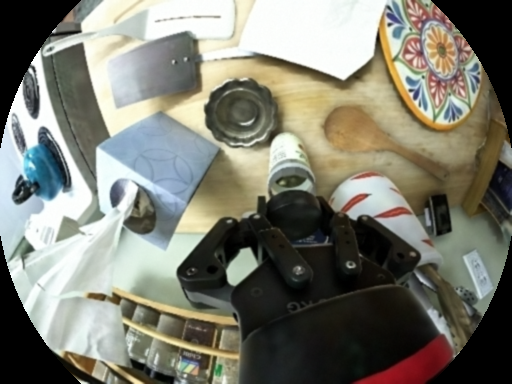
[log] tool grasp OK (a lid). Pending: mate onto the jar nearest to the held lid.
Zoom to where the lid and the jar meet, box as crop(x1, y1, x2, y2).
crop(240, 150, 340, 250)
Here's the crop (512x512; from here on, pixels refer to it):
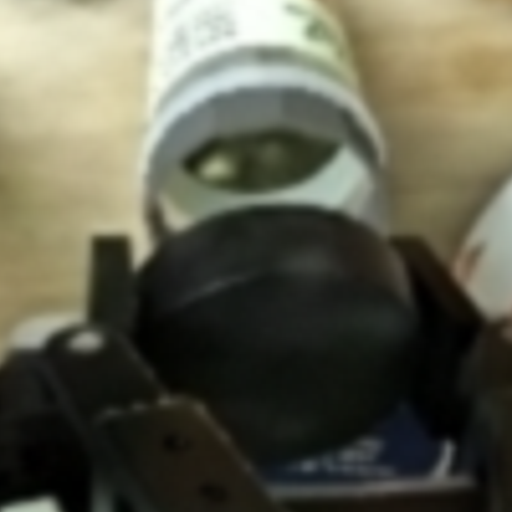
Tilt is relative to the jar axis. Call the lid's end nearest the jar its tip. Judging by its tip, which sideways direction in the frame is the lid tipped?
Left
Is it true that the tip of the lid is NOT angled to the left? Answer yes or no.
no
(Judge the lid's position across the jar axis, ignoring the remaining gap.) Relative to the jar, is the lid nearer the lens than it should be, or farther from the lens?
Farther
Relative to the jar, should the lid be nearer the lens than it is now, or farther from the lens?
Nearer
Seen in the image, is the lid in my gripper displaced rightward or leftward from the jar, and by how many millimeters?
Leftward, 2.1 mm
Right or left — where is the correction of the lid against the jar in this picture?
Right
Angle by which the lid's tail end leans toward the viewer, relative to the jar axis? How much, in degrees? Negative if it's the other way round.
-2
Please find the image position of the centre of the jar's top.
(268, 223)
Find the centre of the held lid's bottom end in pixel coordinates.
(264, 316)
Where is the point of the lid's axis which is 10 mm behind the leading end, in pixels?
(272, 358)
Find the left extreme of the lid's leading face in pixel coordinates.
(120, 336)
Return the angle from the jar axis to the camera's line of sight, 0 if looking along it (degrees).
38
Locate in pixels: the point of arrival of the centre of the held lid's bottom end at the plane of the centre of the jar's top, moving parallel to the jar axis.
(260, 261)
